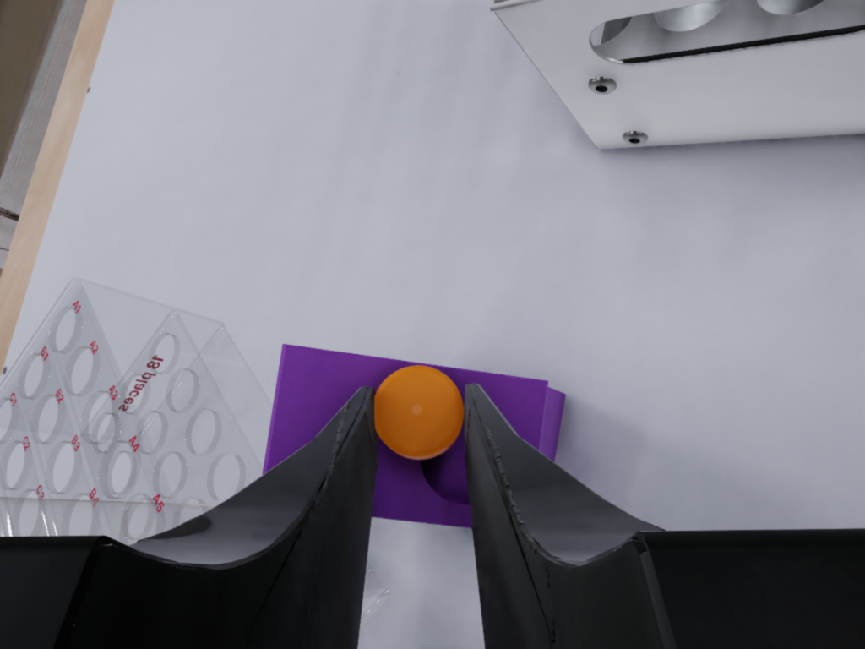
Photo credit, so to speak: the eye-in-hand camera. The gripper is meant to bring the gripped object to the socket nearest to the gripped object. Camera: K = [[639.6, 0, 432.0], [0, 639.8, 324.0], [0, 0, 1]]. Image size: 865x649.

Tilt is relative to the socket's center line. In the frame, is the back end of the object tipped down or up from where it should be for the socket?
up
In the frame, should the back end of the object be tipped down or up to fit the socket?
down
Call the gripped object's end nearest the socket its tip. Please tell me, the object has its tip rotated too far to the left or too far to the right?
Too far to the right.
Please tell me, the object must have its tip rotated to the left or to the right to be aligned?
To the left.
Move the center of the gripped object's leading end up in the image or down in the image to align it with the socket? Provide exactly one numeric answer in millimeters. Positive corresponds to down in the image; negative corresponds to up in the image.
10.3
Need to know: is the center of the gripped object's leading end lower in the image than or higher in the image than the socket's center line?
higher
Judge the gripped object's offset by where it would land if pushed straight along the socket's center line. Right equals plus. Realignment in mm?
12.2 mm
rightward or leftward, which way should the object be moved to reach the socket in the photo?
rightward
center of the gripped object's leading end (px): [419, 415]
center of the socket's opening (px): [467, 455]
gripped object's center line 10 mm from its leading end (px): [417, 410]
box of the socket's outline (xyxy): [420, 407, 514, 504]
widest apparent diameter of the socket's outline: 98 px
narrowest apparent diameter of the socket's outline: 94 px
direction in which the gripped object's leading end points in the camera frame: [0.03, 0.25, 0.97]
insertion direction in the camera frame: [-0.10, 0.06, 0.99]
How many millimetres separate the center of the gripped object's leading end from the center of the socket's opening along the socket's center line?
Unclear when looking along the axis: probably 0 to 8 mm. A side view would help.
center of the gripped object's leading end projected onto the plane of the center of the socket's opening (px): [418, 414]
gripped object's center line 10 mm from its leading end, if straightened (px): [423, 418]
